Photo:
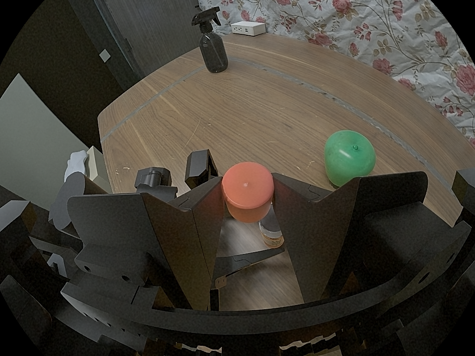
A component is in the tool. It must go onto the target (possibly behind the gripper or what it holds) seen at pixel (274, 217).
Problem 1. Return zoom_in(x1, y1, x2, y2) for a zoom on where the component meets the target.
zoom_in(200, 130, 340, 270)
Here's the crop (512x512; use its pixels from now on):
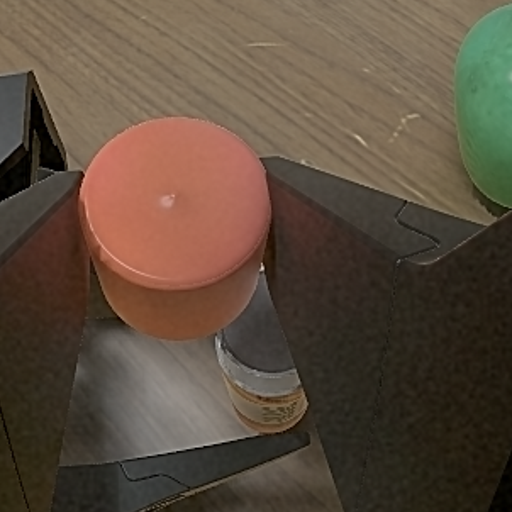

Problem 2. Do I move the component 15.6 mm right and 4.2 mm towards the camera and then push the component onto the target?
Not yet. Swing the component's upper end 6 deg left, pivoting on its lower end. Then make that move, and slide it straight on.

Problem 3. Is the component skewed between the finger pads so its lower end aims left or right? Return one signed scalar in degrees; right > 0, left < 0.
1
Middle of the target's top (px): (273,319)
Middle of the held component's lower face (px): (178,263)
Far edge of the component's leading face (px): (168,192)
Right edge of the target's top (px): (330,308)
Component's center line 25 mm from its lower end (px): (175,194)
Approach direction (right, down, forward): [0.18, 0.47, 0.86]
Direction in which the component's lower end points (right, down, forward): [0.08, 0.49, 0.87]
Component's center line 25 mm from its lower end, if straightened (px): (155,197)
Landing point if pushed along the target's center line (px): (197,314)
